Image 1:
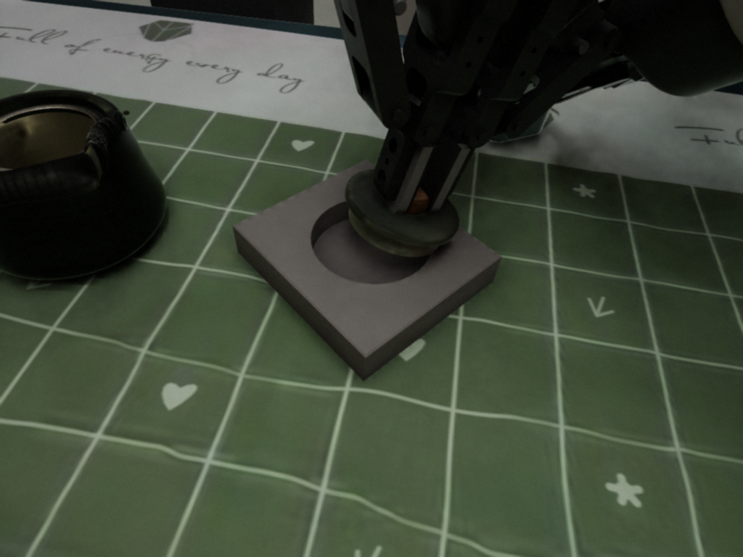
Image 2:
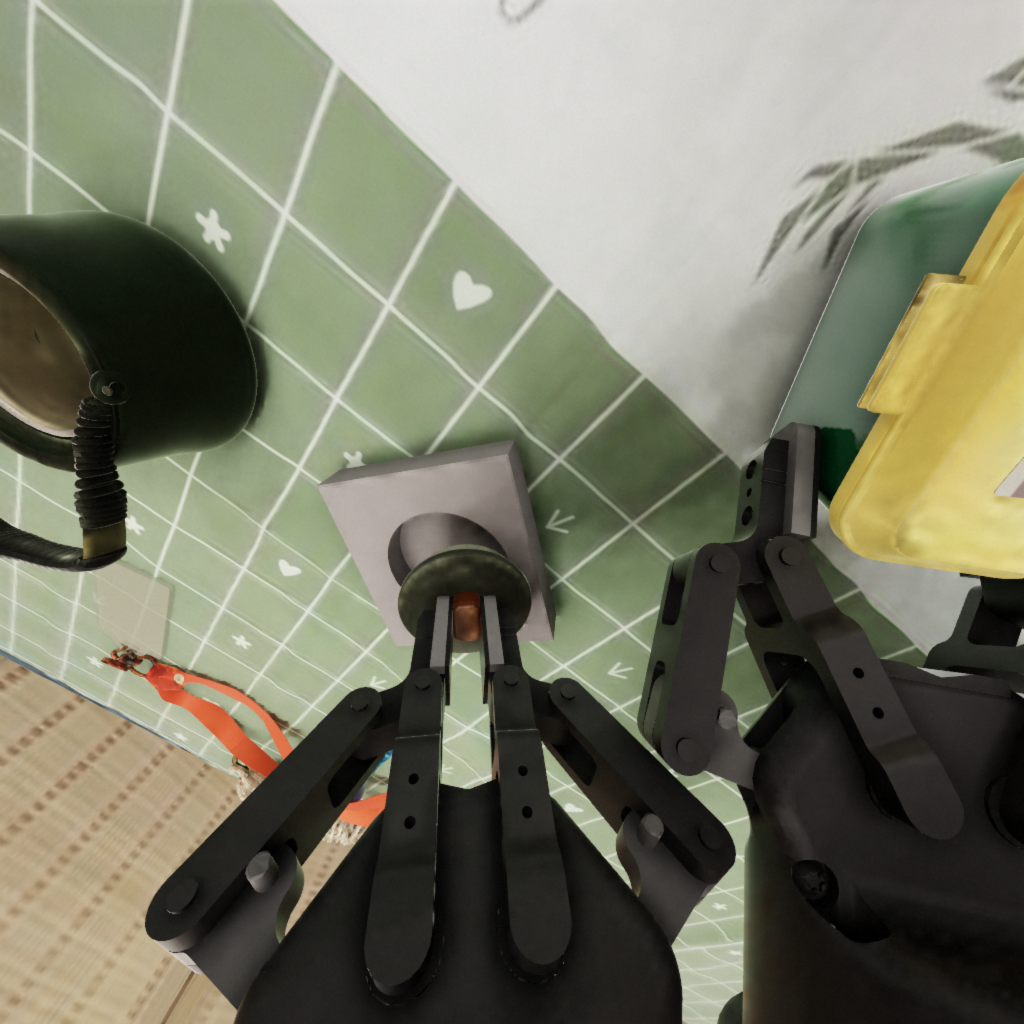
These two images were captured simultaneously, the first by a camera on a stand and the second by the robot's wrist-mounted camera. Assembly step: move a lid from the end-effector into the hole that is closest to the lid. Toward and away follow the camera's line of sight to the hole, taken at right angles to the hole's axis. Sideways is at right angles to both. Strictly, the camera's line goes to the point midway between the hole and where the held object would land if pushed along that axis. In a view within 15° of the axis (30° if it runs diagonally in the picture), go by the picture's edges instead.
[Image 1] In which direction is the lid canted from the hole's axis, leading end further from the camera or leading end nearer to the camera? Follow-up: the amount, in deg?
8.5 degrees nearer
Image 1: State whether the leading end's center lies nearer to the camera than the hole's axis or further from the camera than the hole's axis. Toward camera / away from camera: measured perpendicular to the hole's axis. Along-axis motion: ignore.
Further
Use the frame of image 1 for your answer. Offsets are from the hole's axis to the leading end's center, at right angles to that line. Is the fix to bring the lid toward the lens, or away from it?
Toward the lens, 3.0 mm.
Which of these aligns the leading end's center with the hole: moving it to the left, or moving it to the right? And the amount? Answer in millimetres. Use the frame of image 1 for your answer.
11.0 mm left
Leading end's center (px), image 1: (394, 224)
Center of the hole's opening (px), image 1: (371, 237)
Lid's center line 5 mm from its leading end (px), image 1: (398, 217)
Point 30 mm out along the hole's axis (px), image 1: (375, 191)
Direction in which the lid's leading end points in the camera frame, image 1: [-0.30, 0.71, 0.64]
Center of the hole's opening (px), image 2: (448, 568)
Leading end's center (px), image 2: (466, 586)
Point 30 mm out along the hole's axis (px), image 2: (426, 611)
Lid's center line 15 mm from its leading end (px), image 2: (466, 609)
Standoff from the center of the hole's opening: 7.6 mm
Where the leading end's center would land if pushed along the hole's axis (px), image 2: (470, 576)
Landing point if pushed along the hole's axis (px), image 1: (393, 235)
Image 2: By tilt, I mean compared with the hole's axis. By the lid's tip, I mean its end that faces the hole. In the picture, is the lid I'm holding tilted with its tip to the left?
Yes
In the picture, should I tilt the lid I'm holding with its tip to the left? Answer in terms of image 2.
No
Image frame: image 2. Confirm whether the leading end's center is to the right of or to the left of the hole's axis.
Right
